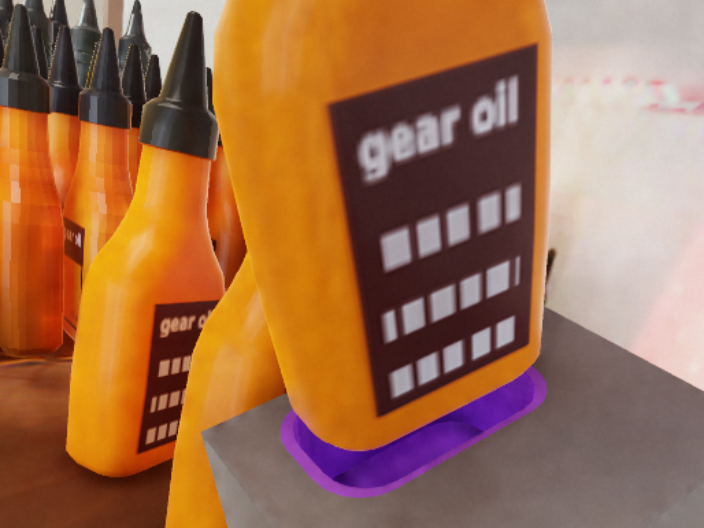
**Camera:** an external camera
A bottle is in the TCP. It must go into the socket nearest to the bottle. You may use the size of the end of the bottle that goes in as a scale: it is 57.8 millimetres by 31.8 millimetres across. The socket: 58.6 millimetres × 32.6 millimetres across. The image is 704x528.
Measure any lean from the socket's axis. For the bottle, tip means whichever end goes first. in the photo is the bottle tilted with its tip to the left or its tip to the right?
right

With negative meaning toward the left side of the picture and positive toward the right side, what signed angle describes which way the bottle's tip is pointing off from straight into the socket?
+5°

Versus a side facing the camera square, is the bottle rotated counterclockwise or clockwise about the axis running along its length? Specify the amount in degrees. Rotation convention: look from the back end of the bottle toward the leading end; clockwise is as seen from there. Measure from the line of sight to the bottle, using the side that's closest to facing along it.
counterclockwise, 31 degrees

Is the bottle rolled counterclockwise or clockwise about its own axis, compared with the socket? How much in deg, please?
clockwise, 4 degrees

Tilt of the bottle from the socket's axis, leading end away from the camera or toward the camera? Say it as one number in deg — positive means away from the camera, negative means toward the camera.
-1

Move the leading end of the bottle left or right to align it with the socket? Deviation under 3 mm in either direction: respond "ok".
ok

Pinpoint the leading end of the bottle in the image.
[417, 383]

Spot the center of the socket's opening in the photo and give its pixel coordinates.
[416, 405]

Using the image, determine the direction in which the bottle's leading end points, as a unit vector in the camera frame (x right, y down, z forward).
[0.14, 0.78, 0.60]

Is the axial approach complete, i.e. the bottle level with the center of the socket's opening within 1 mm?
no

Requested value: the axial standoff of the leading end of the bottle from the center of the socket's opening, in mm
6.8 mm

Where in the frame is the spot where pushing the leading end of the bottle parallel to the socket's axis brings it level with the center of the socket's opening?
[416, 406]
